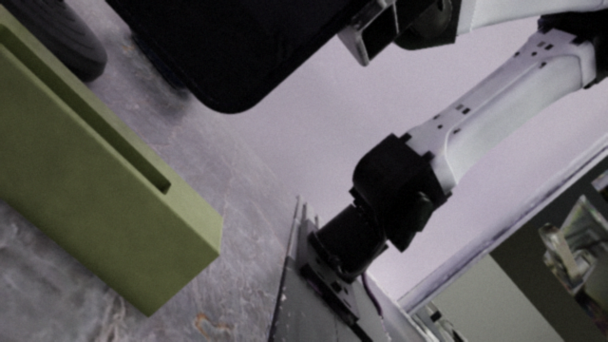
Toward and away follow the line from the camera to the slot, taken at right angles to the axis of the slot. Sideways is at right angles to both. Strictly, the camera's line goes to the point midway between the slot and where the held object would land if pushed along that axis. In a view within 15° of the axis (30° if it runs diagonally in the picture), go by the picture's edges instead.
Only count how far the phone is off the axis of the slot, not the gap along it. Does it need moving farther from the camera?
No.

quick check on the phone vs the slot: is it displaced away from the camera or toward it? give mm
away from the camera, 2.8 mm

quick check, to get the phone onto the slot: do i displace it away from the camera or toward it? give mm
toward the camera, 2.8 mm

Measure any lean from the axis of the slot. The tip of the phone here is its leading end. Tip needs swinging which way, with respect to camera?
Toward the camera.

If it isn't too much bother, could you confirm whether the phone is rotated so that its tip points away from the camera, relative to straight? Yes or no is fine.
Yes

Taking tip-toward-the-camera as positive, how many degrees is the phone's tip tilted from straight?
-7 degrees
